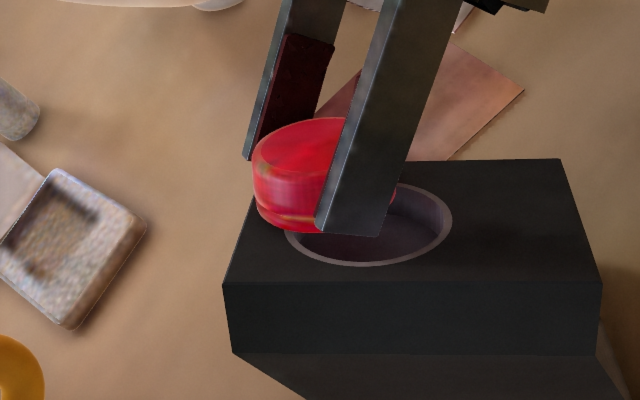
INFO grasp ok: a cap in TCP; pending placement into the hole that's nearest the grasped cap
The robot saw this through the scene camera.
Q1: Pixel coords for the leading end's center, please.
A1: (326, 195)

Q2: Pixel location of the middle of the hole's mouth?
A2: (367, 219)

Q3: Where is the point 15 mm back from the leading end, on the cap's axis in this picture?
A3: (319, 150)

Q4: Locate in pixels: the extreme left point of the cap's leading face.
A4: (256, 203)

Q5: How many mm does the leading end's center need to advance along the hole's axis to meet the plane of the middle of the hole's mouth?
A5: 1.0 mm

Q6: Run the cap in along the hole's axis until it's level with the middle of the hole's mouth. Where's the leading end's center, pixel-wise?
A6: (326, 198)

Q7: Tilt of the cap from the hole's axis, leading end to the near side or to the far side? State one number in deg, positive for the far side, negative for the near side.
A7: 1.1

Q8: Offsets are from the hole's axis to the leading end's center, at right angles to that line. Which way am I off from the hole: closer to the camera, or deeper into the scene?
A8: Deeper into the scene.

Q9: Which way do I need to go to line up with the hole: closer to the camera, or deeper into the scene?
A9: Closer to the camera.

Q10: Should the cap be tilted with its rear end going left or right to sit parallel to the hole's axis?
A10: right

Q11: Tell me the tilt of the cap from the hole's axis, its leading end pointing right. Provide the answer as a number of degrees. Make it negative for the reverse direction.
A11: 2.7
